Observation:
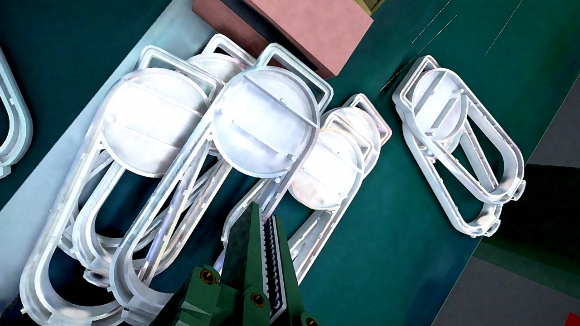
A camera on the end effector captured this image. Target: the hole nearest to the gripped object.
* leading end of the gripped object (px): (303, 66)
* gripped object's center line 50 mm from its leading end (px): (257, 137)
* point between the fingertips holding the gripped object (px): (256, 226)
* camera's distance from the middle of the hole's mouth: 19.8 cm
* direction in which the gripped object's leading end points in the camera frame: [0.54, -0.84, 0.03]
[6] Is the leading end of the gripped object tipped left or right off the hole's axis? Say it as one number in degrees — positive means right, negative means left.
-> -1
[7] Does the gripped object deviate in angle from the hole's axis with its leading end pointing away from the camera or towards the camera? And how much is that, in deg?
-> towards, 5°
